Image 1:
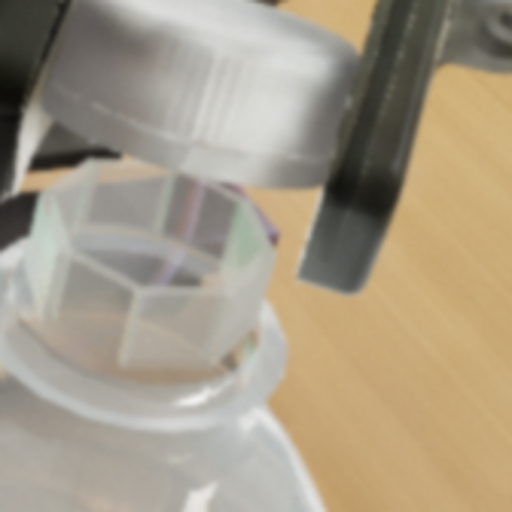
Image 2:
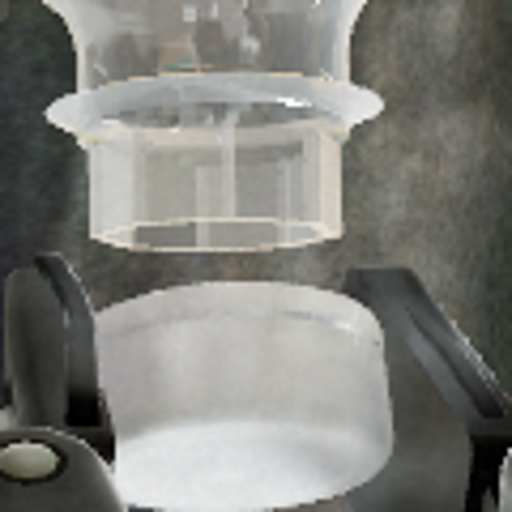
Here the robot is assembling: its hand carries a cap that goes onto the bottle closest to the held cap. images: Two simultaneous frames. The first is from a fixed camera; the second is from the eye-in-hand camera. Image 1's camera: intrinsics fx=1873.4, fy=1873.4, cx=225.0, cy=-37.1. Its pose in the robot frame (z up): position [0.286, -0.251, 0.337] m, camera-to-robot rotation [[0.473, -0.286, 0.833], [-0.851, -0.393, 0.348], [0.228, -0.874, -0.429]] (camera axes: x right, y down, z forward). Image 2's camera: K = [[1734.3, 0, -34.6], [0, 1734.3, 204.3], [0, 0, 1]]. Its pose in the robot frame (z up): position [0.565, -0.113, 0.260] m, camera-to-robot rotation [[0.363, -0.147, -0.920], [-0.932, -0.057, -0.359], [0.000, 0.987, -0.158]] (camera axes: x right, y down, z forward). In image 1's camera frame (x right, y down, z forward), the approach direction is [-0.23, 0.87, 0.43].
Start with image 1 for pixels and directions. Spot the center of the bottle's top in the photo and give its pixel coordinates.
(159, 224)
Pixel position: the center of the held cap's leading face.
(185, 135)
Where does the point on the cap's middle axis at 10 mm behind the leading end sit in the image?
(213, 34)
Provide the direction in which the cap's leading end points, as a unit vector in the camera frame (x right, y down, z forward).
[-0.26, 0.96, 0.14]
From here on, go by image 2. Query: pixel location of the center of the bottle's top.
(216, 236)
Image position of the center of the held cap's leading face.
(222, 343)
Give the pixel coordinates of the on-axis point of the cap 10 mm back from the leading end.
(231, 447)
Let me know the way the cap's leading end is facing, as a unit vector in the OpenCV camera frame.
[-0.01, -0.89, 0.45]
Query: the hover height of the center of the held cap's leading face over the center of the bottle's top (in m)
0.0101 m
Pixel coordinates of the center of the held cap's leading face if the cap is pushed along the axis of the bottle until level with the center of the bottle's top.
(220, 235)
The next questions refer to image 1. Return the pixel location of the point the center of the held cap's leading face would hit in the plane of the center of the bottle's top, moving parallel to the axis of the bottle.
(162, 223)
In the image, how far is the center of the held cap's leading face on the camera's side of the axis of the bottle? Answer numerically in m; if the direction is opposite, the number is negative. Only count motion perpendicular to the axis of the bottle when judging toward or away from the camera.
-0.0003
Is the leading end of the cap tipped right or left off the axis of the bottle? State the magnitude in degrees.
left, 1 degree
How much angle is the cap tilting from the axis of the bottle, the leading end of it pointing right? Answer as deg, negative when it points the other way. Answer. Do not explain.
-1
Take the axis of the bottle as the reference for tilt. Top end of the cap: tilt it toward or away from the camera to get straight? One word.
toward
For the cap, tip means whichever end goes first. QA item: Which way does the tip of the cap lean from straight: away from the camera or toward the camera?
The tip leans 18° toward the camera.
